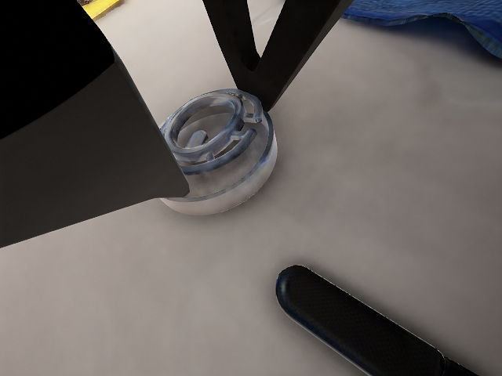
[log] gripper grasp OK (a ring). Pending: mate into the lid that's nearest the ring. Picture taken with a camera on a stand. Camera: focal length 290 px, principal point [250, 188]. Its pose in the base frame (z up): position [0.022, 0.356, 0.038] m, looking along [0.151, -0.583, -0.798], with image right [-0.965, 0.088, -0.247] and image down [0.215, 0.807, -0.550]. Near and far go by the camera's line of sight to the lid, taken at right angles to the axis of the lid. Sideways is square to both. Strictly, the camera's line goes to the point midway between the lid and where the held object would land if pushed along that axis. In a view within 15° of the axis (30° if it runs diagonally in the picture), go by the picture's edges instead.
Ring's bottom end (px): [210, 129]
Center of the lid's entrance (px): [204, 142]
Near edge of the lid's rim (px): [227, 187]
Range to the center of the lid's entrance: 10.1 cm
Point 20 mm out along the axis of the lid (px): [178, 94]
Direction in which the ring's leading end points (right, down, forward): [0.33, 0.60, 0.73]
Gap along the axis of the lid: 4 mm
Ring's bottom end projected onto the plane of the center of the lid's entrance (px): [214, 137]
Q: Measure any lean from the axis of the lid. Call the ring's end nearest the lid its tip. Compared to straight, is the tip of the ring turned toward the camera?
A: Yes
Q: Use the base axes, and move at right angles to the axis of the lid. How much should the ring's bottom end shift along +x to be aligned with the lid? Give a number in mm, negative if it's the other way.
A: 3
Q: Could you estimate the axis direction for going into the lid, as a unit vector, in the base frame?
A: [0.00, 0.00, -1.00]
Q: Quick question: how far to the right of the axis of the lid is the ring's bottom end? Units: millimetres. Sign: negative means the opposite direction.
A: 4
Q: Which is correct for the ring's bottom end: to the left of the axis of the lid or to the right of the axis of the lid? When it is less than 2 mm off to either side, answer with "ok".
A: Right
